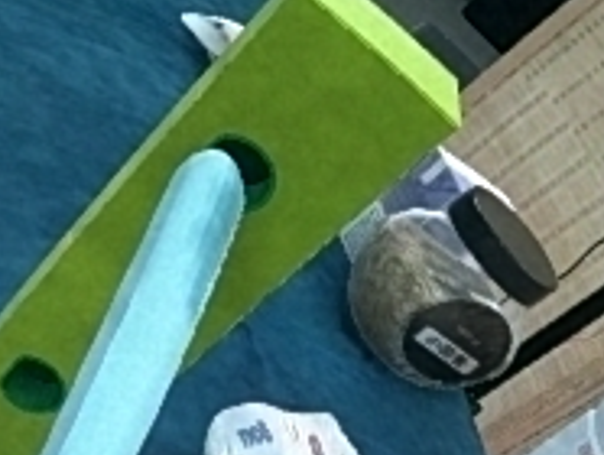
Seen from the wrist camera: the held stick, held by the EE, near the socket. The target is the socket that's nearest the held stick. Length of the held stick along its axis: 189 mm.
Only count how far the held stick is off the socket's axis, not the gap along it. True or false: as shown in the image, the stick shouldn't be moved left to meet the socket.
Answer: True
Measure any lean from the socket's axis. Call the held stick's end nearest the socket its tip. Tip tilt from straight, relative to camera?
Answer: 23° toward the camera.
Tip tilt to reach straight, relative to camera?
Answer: 23° away from the camera.
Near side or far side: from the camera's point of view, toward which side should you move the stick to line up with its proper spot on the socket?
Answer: Far side
